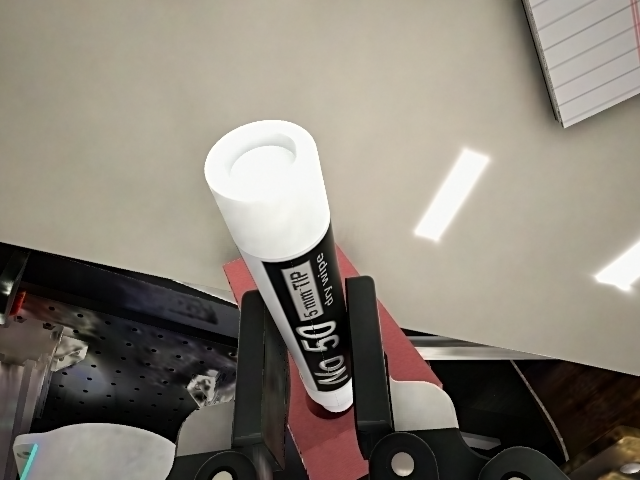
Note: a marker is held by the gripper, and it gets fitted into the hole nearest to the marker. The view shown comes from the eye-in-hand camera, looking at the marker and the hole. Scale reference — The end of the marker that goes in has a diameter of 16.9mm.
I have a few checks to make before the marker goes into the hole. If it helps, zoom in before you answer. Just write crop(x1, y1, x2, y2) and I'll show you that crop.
crop(200, 200, 460, 460)
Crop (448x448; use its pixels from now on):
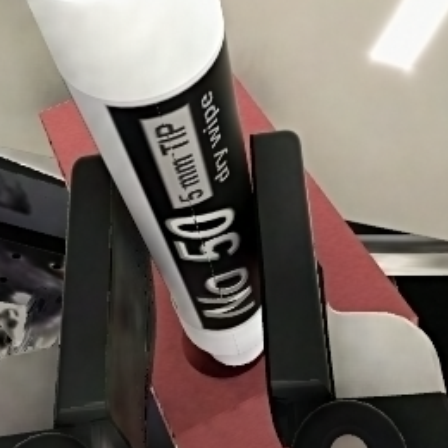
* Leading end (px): (235, 333)
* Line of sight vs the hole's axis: 32.3 degrees
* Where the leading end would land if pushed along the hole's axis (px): (242, 362)
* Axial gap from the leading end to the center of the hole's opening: 10.5 mm
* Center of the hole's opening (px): (225, 336)
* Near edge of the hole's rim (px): (234, 376)
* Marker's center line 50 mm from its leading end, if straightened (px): (192, 152)

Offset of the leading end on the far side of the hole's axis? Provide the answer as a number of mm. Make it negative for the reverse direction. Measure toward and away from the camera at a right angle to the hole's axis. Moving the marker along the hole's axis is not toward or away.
-6.6

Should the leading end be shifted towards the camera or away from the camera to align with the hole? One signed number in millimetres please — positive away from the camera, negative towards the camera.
6.6

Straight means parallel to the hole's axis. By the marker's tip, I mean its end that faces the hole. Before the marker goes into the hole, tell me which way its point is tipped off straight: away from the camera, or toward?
Away

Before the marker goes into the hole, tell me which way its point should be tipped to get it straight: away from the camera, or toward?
Toward
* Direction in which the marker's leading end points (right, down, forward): [0.14, 0.61, 0.78]
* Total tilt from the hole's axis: 11.6 degrees
